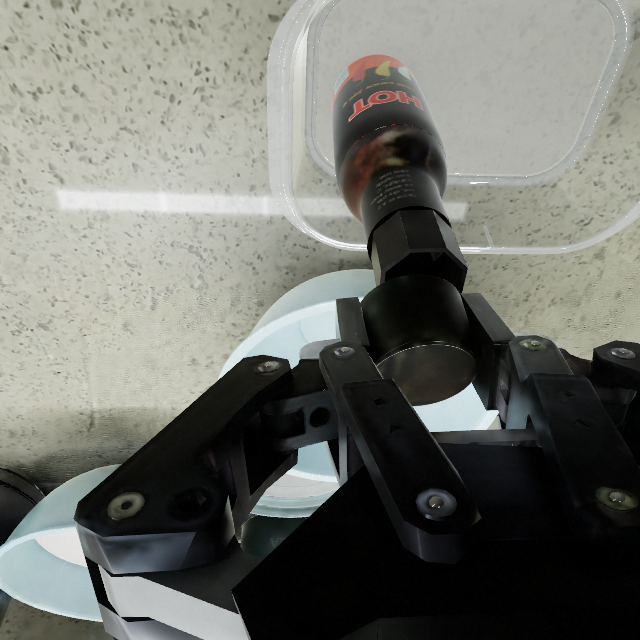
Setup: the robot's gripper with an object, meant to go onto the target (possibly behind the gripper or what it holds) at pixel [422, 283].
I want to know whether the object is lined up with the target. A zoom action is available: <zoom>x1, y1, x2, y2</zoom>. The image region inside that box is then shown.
<zoom>290, 220, 510, 440</zoom>
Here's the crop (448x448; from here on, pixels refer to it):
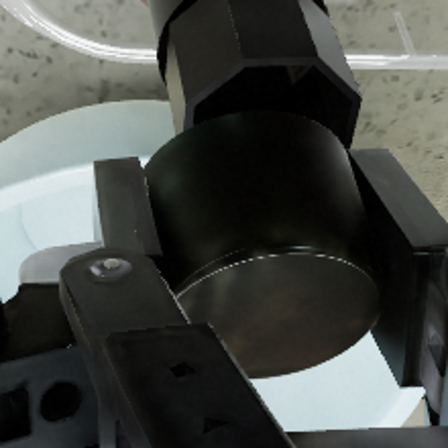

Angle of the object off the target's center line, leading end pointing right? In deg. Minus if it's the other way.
1

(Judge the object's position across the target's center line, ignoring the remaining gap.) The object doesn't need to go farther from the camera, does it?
No, it doesn't.

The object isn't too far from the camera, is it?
Yes, it is.

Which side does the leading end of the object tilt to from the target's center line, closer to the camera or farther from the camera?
closer

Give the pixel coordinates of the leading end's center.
(240, 186)

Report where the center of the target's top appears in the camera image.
(269, 129)

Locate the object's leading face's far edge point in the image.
(258, 250)

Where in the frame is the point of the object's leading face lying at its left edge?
(135, 211)

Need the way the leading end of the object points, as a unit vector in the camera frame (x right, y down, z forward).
[-0.05, -0.75, 0.66]

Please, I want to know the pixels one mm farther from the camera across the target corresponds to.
4.9

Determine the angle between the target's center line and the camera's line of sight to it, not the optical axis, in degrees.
41°

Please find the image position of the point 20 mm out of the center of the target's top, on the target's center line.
(294, 218)

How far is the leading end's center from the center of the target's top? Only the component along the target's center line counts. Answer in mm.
3.4 mm

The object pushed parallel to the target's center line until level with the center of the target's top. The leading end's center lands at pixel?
(236, 172)

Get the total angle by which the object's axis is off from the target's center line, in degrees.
6°
